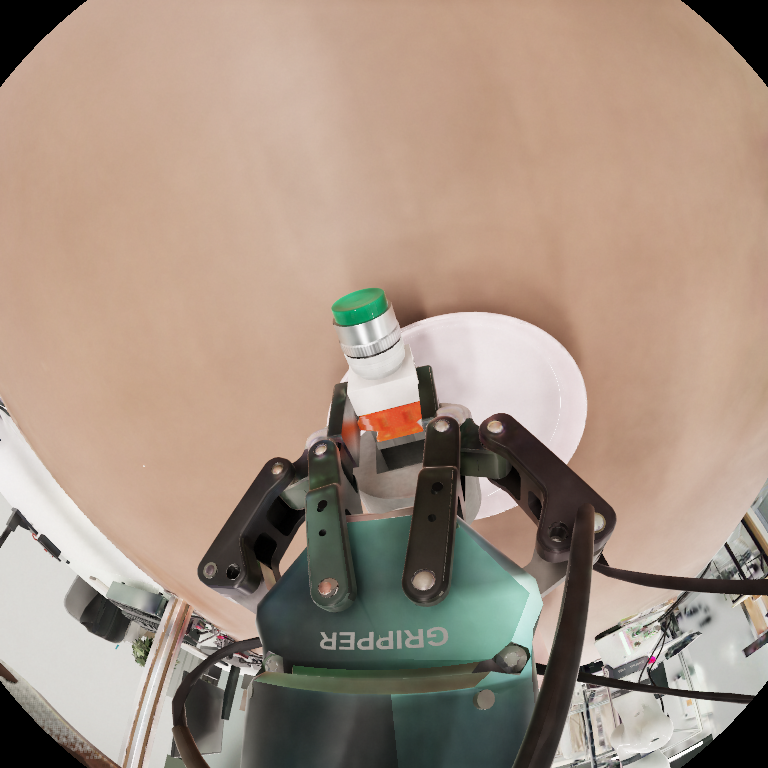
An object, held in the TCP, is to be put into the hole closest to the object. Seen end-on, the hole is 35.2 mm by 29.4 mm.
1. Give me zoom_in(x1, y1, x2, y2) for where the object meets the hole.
zoom_in(240, 230, 530, 520)
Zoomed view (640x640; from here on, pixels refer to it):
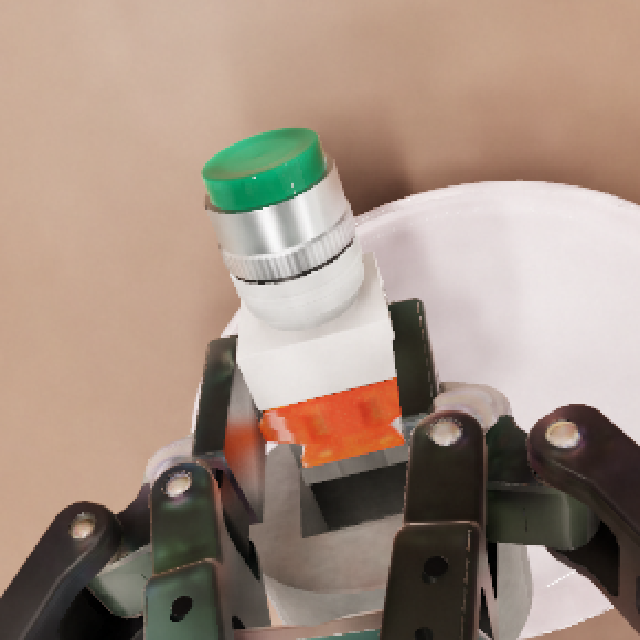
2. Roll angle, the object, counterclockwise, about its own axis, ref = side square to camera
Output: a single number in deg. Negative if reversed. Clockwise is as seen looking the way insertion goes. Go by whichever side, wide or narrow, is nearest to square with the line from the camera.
-8
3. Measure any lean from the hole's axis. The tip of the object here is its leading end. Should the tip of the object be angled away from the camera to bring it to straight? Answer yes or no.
no
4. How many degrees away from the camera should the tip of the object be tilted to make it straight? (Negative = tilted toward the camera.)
-6°
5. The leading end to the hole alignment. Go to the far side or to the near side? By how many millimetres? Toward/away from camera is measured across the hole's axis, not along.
4.8 mm to the near side
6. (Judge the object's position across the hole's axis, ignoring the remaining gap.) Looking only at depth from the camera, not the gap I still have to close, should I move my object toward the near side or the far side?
Toward the near side.
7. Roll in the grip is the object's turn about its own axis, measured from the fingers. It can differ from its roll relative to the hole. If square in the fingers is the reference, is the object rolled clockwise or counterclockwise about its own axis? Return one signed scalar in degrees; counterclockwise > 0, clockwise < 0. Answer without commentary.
3
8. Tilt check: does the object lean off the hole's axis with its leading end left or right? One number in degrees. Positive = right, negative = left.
0
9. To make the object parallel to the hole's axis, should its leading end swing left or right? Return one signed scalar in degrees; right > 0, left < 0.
0
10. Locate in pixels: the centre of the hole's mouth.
(368, 480)
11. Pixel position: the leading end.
(363, 457)
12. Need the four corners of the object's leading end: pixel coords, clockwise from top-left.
(304, 457), (419, 429), (425, 456), (306, 485)
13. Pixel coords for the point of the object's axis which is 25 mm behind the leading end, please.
(337, 381)
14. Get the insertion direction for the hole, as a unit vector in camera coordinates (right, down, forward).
[0.30, 0.83, 0.47]
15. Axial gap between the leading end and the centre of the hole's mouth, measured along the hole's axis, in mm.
3.5 mm
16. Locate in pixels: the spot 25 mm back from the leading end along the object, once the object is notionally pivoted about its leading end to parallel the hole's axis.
(334, 376)
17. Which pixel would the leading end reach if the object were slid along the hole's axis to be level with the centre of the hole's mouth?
(367, 467)
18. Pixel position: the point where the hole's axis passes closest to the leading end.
(364, 469)
